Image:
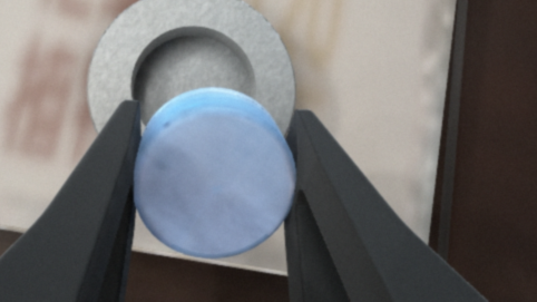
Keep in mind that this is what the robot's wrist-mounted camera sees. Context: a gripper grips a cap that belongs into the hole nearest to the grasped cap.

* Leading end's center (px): (211, 156)
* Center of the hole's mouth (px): (194, 86)
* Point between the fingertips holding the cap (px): (216, 123)
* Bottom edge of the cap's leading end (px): (209, 221)
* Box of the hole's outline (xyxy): [131, 26, 256, 148]
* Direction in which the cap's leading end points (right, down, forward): [-0.10, -0.26, 0.96]
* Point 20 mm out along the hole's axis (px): (198, 70)
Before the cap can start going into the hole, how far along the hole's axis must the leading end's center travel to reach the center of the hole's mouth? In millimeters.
Unclear from nearly end-on: roughly 21 to 35 mm. A side view would help.
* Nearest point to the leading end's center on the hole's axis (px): (202, 58)
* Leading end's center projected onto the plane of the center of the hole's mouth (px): (201, 162)
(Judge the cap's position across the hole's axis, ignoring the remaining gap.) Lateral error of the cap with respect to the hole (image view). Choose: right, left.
Right
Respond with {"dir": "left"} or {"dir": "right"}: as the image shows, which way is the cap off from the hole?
{"dir": "right"}
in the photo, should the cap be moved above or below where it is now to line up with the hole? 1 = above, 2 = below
1
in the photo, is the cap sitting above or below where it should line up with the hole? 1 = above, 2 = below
2
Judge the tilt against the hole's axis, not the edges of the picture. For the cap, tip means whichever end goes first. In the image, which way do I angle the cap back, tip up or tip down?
Tip down
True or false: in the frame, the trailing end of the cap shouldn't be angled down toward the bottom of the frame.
True
